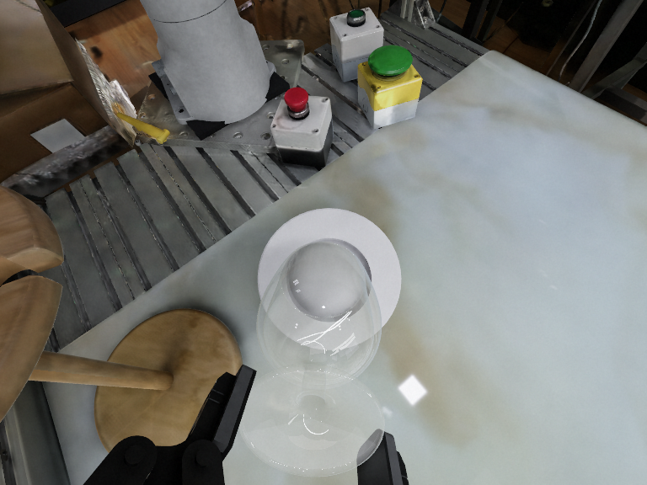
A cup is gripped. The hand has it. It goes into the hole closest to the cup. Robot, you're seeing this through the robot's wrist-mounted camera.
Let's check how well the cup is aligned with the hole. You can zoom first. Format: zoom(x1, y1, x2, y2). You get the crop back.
zoom(200, 130, 500, 430)
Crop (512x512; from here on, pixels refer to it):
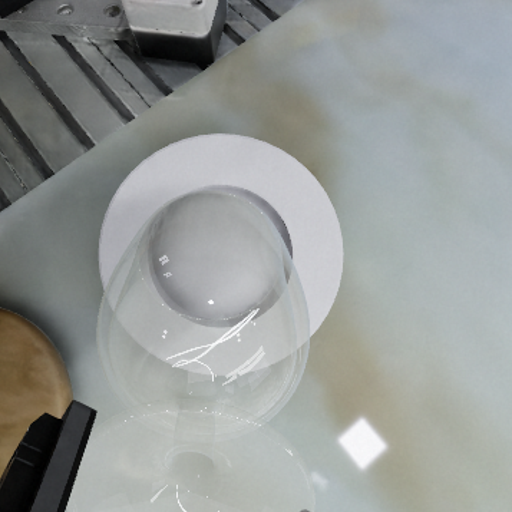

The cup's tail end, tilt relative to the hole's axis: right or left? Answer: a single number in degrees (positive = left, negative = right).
1

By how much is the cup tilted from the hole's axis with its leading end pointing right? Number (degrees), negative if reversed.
1

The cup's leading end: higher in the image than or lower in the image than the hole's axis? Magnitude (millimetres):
higher, 6.3 mm

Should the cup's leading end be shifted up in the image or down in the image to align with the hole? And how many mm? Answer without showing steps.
down, 6.3 mm

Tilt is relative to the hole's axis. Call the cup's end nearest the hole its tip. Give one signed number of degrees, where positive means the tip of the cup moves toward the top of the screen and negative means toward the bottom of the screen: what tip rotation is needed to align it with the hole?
-15

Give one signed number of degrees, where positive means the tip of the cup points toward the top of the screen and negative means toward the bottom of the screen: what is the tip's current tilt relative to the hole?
15

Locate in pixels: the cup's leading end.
[209, 258]

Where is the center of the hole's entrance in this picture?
[220, 257]

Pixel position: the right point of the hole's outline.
[293, 257]

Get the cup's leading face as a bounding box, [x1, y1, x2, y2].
[136, 189, 283, 321]

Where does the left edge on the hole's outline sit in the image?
[147, 256]

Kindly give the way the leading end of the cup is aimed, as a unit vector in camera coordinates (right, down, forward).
[0.04, -0.34, 0.94]

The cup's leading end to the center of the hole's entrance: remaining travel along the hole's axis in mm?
Can't tell exactly when looking along the axis: probably 9 to 41 mm. A side view would settle it.

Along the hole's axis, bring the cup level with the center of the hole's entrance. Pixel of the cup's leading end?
[211, 246]

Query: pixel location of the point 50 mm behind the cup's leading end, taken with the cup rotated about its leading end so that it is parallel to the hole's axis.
[206, 283]

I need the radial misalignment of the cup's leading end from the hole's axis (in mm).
8.1 mm
